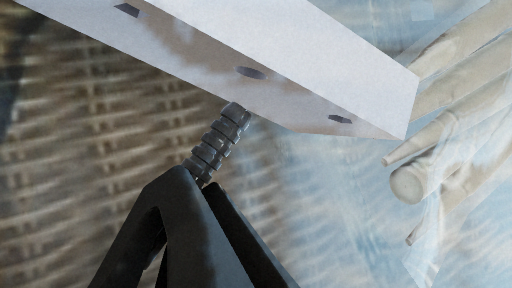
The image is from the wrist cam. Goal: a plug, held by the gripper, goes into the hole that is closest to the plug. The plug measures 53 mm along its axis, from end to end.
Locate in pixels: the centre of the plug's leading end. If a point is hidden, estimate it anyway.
(242, 108)
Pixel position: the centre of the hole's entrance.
(250, 73)
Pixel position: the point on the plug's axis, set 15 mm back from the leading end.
(212, 149)
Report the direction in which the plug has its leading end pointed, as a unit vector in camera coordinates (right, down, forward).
[0.58, -0.80, 0.14]
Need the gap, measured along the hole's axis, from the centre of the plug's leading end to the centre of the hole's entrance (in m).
0.0099
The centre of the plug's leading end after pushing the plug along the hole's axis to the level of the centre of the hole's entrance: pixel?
(252, 76)
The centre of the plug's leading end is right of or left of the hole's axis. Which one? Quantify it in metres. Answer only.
0.0006 m right
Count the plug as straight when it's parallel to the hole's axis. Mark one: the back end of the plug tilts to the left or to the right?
left
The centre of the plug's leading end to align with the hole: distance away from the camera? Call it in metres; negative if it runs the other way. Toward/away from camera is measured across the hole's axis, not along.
-0.0029
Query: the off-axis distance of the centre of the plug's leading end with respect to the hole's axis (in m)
0.0030
